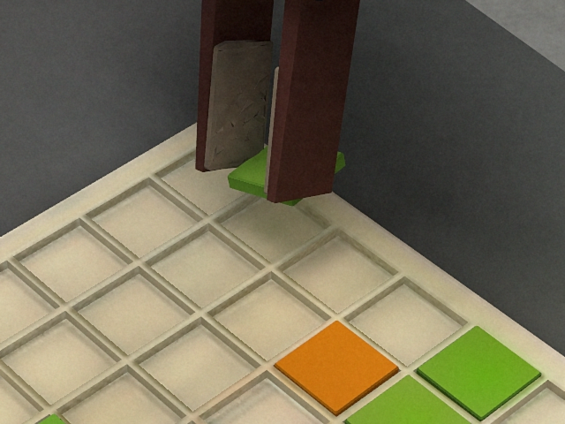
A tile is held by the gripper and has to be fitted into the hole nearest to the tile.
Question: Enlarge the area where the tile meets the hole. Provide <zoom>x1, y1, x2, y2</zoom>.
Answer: <zoom>180, 40, 420, 280</zoom>
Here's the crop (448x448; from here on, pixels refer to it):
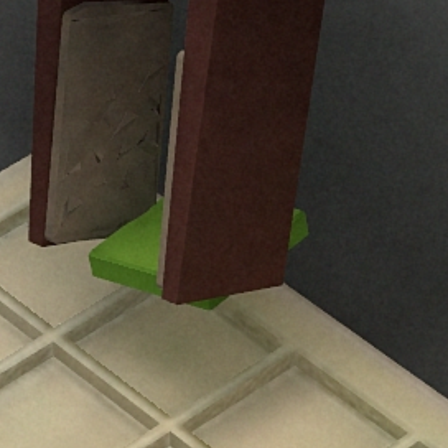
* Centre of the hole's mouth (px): [174, 339]
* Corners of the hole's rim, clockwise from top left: [62, 334], [179, 263], [286, 343], [168, 418]
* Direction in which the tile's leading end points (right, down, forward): [0.17, 0.84, 0.52]
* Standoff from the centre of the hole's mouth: 19 mm
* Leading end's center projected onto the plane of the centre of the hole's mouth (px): [199, 338]
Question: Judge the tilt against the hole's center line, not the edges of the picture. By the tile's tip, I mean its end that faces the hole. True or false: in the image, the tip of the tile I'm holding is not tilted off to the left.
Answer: True
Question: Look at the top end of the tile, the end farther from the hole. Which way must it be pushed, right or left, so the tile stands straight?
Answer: Right
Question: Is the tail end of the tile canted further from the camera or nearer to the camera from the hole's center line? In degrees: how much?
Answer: 12° further
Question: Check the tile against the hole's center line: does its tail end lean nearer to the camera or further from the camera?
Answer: Further
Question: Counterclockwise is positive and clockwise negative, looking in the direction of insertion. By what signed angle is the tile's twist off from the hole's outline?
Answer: +9°
